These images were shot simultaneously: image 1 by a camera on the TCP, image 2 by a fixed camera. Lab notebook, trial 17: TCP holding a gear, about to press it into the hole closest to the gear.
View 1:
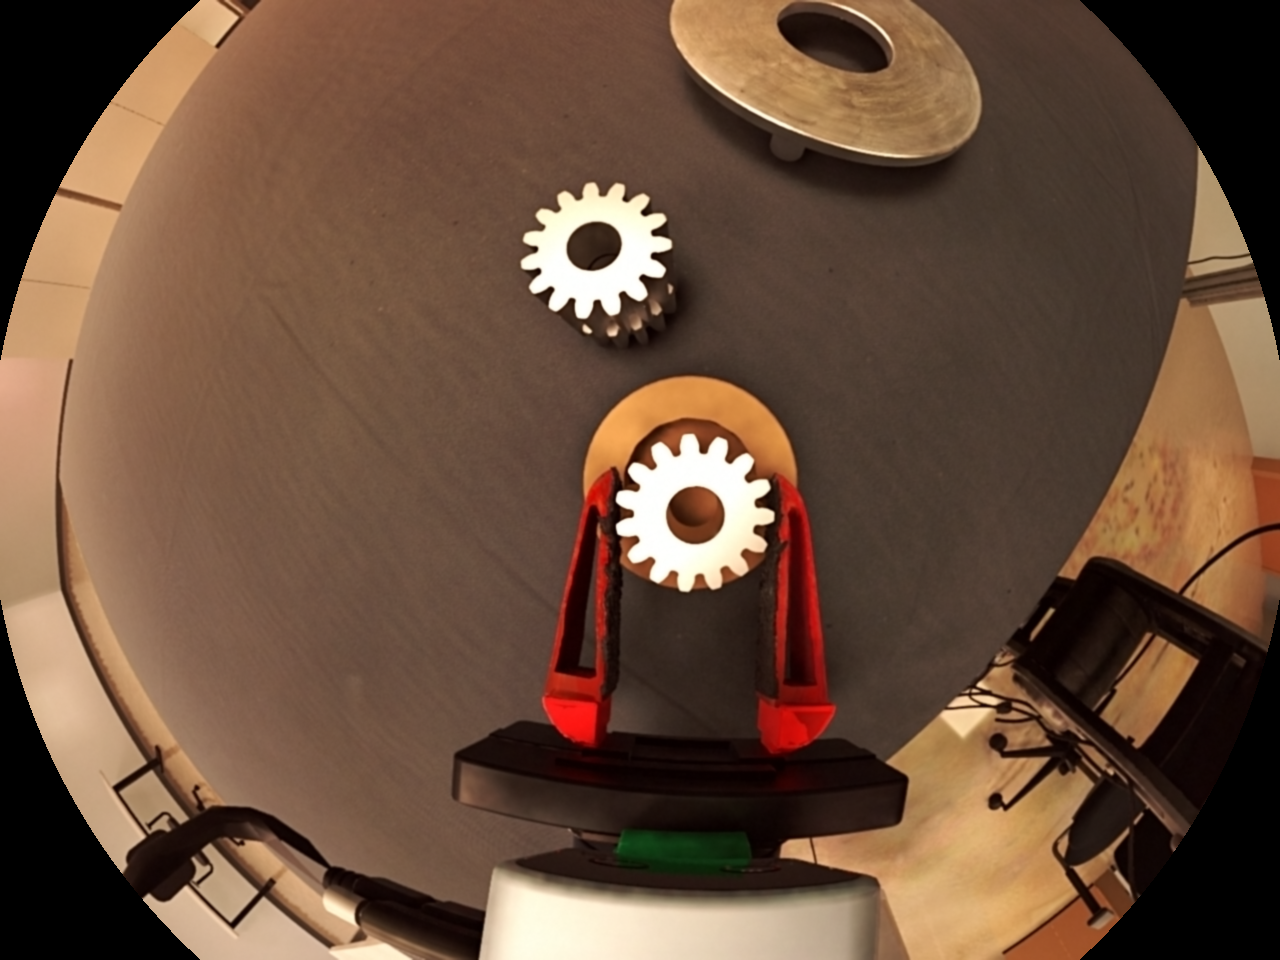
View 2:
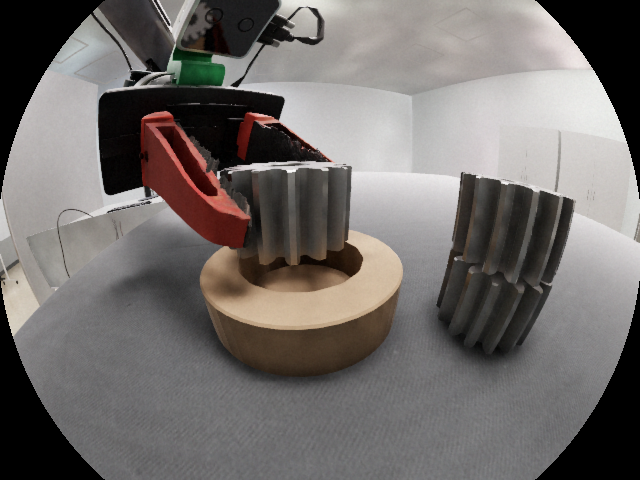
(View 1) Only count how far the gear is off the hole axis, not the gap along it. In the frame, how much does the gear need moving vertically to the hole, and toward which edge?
4.5 mm, toward the top edge

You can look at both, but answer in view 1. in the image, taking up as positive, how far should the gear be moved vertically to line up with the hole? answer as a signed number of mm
+4.5 mm

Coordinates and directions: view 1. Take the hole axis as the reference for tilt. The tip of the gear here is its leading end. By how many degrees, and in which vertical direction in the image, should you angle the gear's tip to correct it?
2° up

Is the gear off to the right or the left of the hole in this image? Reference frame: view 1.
The right

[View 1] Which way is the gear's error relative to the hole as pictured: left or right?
Right

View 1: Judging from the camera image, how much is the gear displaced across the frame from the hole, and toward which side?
0.8 mm toward the right
